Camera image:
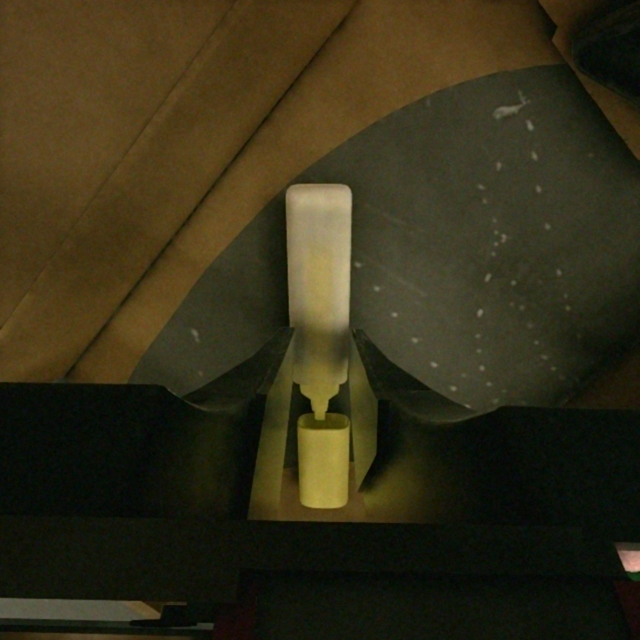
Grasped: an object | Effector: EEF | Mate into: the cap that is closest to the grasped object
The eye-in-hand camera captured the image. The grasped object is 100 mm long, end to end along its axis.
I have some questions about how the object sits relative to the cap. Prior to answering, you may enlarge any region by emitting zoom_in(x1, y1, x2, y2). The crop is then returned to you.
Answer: zoom_in(280, 360, 380, 460)
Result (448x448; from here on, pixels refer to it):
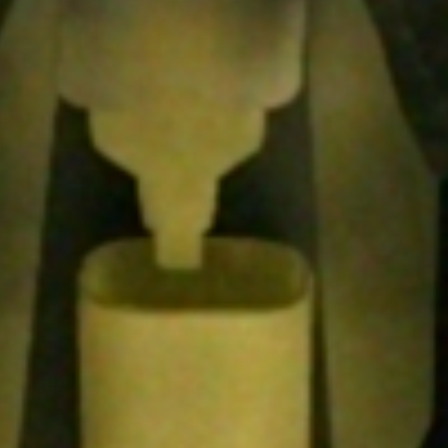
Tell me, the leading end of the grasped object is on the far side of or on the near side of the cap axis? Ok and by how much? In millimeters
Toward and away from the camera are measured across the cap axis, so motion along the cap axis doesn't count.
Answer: 1.7 mm to the near side
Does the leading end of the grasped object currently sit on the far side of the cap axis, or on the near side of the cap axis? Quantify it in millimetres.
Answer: 1.7 mm to the near side
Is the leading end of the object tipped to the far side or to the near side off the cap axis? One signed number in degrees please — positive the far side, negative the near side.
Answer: +9
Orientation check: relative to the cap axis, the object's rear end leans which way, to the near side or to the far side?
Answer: Near side
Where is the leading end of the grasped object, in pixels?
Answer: (178, 263)
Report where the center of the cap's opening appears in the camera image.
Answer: (195, 274)
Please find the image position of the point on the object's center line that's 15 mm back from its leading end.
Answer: (177, 138)
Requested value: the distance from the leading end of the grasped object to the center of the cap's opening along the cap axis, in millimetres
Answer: 2.2
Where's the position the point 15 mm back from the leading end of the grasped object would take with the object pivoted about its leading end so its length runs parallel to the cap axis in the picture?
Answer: (177, 126)
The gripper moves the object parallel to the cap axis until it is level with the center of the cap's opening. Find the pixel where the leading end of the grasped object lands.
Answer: (178, 283)
